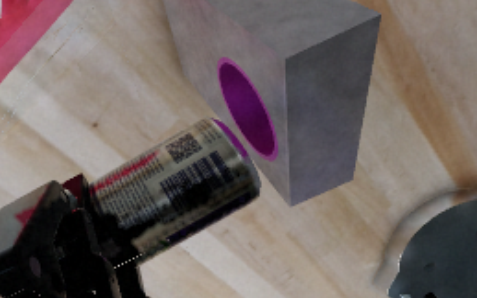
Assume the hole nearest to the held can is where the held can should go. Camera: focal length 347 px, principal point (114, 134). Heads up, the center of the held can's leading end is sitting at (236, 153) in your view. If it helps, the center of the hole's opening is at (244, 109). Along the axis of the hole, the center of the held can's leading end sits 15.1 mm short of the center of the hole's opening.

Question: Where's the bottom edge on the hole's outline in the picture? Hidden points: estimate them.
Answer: (268, 155)
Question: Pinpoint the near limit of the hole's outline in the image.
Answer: (259, 99)
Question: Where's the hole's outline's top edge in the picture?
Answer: (221, 65)
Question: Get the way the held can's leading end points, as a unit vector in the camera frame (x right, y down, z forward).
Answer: [0.86, -0.50, -0.05]
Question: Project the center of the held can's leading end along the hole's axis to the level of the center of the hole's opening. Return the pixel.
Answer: (262, 141)
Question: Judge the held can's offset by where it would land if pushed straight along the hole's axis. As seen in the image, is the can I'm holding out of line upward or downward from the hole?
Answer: downward
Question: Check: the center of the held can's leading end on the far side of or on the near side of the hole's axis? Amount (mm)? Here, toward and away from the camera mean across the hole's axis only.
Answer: Hard to tell from this view: probably between 10.0 mm to the near side and 4.0 mm to the far side. I'd look again from closer, or from another side.
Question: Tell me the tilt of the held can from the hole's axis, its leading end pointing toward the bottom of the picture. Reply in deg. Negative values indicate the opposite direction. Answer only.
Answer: -5
